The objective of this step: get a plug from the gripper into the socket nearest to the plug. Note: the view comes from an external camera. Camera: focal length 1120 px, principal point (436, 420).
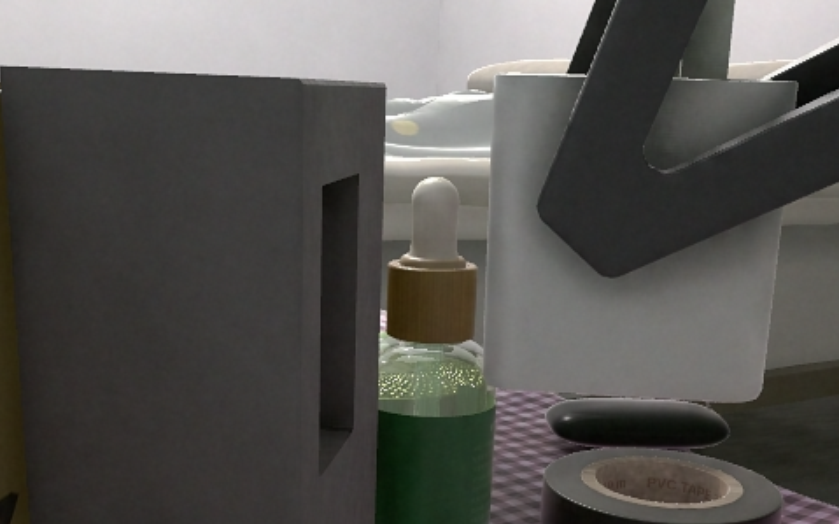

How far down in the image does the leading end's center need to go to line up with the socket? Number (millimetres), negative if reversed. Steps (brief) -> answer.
Leading end at (491, 226), socket at (339, 321)
Gap along the axis ≈ 24.3 mm
Pushed straight in, it lands at (331, 217)
Its miss has a component of 102.5 px up in the image
Scale that way ≈ 6.45 px/mm
Offset = 102.5 / 6.45 = 15.9 mm
Answer: 15.9
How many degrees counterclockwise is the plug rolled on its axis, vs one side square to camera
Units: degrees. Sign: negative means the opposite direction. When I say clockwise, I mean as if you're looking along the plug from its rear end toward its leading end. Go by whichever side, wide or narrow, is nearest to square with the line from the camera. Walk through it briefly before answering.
Across its leading end, its midline runs from (485, 368) to (497, 73)
Square to the camera, that would run from (484, 372) to (498, 74)
So it's rolled about 8° counterclockwise
Answer: 8
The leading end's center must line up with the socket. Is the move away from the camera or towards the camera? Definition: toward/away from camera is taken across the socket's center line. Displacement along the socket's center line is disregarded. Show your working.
Leading end at (491, 226), socket at (339, 321)
Gap along the axis ≈ 24.3 mm
Pushed straight in, it lands at (331, 217)
Its miss has a component of 13.6 px towards the camera
Scale that way ≈ 1.35 px/mm
Offset = 13.6 / 1.35 = 10.1 mm
Answer: Away
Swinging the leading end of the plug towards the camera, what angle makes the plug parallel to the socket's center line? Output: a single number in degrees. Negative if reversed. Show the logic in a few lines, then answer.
Leading end at (491, 226)
30 mm back along its center line: (696, 235)
If it were straight, that would be at (696, 238)
The difference has a component of 0.4 px away from the camera
At about 0.79 px/mm, that's 0.4 / 0.79 = 0.5 mm
Its rear end leans asin(0.5 / 30) = 1° that way, so its leading end points towards the camera
Answer: -1
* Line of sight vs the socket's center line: 78°
